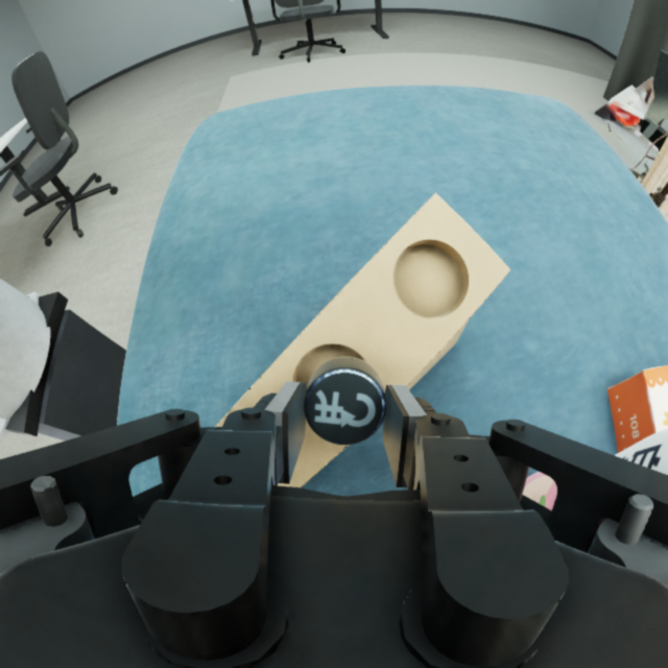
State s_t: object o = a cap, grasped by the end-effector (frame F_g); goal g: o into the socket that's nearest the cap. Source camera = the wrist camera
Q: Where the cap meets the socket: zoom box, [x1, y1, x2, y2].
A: [250, 330, 460, 540]
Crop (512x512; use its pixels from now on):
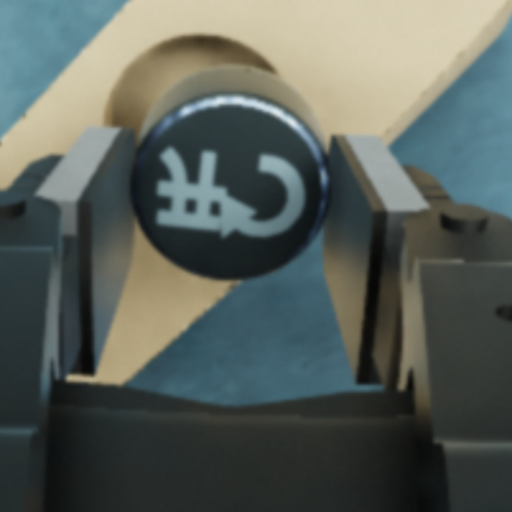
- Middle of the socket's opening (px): (200, 131)
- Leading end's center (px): (231, 155)
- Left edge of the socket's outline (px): (103, 130)
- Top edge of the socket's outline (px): (200, 34)
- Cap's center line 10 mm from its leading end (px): (231, 174)
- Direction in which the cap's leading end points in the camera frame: [0.04, -0.11, 0.99]
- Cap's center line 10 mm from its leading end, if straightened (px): (231, 171)
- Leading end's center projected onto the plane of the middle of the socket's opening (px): (230, 132)
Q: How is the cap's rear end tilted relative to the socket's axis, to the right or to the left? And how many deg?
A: Left, 1°
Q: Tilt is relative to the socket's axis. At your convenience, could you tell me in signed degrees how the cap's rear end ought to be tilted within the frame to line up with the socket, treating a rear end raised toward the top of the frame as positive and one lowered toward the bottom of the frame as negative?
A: +3°
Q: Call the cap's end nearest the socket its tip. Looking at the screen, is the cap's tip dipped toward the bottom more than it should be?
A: No
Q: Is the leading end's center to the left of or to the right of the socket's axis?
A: Right
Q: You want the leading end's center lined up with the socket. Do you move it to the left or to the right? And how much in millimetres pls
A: Left, 5.7 mm
